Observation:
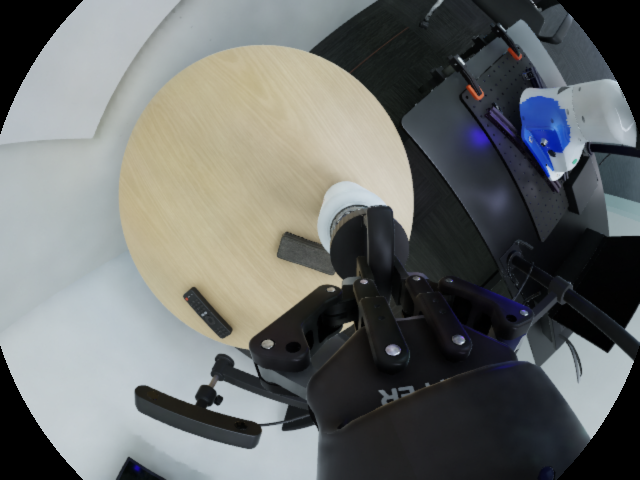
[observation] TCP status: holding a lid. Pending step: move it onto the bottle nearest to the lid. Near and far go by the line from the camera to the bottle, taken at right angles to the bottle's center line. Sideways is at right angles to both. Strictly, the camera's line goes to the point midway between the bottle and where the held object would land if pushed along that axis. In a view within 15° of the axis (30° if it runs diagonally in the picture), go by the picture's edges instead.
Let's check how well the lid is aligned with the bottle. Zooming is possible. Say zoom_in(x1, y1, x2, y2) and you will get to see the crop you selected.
zoom_in(310, 190, 430, 310)
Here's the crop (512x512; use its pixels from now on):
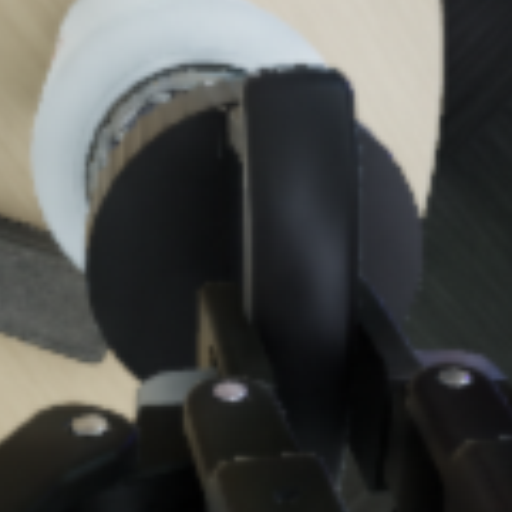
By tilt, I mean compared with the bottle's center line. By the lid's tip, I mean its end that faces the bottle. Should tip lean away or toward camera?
away
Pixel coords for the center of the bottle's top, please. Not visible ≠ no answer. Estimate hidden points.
(209, 196)
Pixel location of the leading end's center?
(243, 231)
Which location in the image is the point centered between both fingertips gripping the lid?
(279, 329)
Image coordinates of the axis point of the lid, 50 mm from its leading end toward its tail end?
(286, 337)
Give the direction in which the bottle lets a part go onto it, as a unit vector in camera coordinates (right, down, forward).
[0.05, -0.30, 0.95]
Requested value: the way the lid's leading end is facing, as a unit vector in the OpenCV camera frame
[0.04, -0.34, 0.94]
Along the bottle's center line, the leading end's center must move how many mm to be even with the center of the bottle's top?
Unclear at this size: about 12 to 38 mm. A closer look would help.
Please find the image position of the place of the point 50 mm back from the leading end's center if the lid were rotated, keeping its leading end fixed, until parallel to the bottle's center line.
(285, 324)
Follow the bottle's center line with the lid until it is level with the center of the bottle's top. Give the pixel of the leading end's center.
(226, 193)
